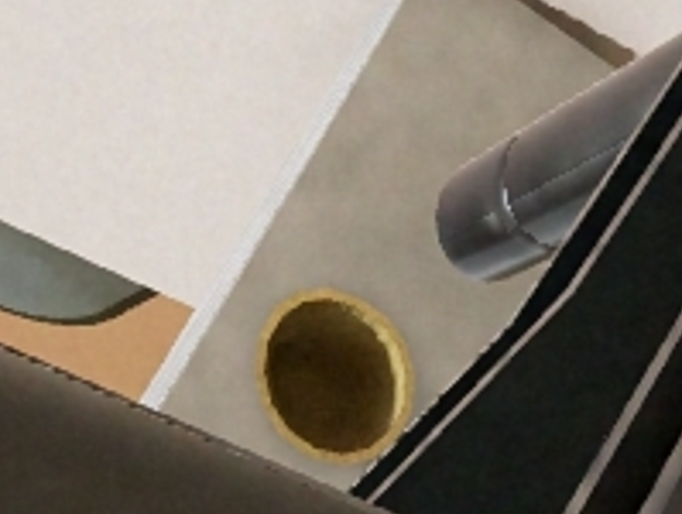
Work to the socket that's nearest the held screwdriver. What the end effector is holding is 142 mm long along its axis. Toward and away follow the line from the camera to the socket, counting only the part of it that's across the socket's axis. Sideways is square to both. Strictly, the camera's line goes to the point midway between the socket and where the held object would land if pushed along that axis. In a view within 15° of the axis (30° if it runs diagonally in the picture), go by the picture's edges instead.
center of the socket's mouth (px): x=335, y=375
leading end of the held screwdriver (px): x=483, y=223
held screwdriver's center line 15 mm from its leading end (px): x=564, y=179
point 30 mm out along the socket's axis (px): x=477, y=241

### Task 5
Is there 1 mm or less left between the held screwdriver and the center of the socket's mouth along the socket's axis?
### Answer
no
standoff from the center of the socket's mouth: 28.8 mm
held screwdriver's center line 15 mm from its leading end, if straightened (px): x=566, y=144
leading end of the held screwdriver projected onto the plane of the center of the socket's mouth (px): x=347, y=352

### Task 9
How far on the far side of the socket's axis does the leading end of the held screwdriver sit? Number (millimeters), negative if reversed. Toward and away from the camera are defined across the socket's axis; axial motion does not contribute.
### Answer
2.8

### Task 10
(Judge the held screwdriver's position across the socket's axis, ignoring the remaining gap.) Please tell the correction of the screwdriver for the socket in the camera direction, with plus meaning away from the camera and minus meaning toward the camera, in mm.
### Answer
-2.8 mm

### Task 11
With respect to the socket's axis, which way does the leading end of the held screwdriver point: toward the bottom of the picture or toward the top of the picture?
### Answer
up

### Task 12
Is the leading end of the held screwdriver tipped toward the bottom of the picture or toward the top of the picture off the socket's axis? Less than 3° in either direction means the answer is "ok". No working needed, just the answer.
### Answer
up

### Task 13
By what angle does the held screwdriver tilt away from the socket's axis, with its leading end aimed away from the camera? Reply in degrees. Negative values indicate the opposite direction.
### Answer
9.7

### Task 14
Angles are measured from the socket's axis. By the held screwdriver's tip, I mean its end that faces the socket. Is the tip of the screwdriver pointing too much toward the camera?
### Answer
No
